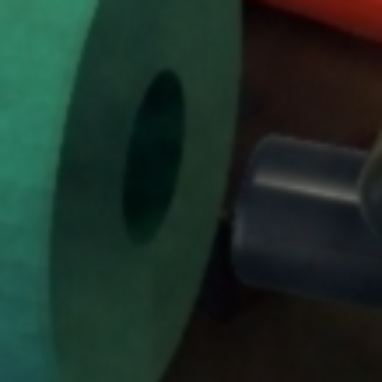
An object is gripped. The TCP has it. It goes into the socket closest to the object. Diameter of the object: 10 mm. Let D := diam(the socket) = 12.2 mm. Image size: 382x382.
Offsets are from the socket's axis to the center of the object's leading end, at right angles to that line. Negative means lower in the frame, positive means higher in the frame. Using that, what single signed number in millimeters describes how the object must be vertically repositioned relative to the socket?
+2.1 mm
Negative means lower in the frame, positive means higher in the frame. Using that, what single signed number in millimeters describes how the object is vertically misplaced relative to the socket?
-2.1 mm
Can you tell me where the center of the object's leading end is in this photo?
(253, 208)
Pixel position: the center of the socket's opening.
(155, 158)
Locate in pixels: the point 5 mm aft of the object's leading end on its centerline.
(326, 222)
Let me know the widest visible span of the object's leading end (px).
151 px
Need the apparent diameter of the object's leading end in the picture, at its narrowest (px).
36 px
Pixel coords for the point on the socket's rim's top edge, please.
(170, 68)
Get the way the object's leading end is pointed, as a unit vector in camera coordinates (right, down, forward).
[-0.95, -0.19, 0.23]
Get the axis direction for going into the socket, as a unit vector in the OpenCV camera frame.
[-0.95, -0.18, 0.25]
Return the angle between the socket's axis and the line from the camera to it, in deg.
72.4 degrees
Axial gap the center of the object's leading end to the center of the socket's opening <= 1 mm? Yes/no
No
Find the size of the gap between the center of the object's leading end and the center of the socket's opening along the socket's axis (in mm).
7.7 mm
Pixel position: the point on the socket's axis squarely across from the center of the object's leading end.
(264, 177)
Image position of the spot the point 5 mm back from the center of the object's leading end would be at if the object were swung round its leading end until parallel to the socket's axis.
(326, 221)
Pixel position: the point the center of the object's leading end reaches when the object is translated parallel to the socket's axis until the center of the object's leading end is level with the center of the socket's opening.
(143, 188)
